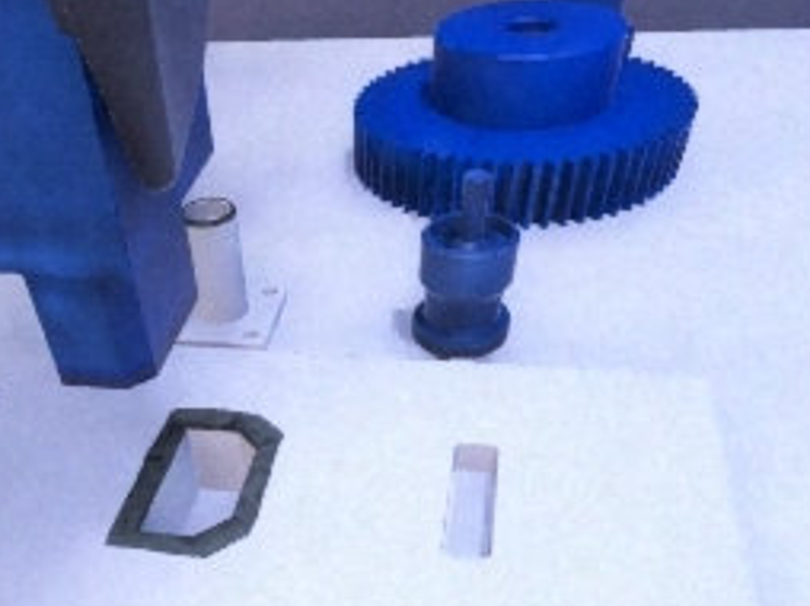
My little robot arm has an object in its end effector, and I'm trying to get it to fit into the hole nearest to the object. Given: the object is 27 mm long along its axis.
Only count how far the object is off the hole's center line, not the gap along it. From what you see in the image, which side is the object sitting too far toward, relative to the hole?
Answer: The left
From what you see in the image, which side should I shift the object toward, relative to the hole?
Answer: The right
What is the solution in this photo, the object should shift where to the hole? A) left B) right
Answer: B
